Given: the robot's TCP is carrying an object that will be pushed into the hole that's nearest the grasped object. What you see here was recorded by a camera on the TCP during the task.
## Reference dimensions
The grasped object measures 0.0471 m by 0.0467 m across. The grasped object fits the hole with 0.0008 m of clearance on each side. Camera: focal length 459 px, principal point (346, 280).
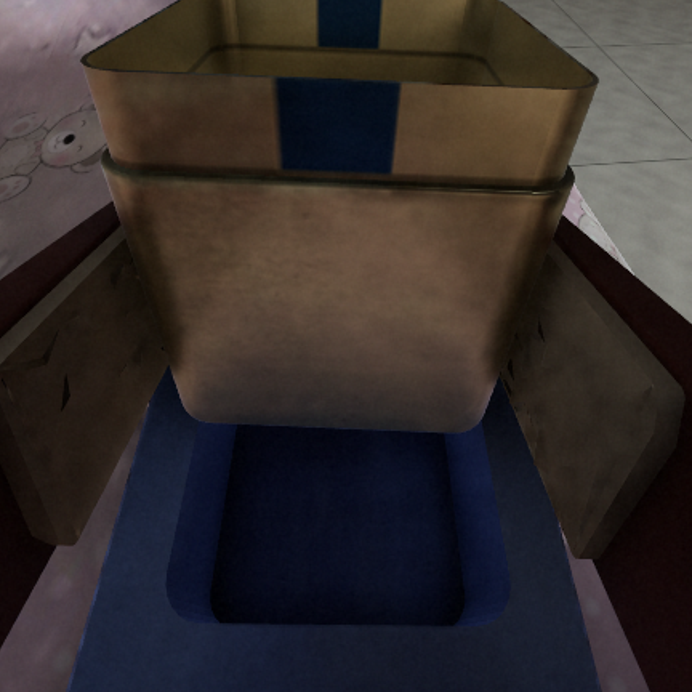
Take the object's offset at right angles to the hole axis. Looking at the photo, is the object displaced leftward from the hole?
Yes
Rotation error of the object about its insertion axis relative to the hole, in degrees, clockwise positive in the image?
+2
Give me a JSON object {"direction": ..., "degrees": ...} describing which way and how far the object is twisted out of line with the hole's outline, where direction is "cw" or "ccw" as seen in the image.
{"direction": "cw", "degrees": 2}
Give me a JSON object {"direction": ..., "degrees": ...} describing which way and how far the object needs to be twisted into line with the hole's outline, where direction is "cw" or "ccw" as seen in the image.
{"direction": "ccw", "degrees": 2}
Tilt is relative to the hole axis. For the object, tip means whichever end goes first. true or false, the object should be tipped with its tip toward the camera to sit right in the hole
false
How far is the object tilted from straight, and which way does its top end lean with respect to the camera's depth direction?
11 degrees, top end away from the camera
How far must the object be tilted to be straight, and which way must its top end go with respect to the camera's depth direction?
11 degrees, top end toward the camera
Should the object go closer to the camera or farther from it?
Closer
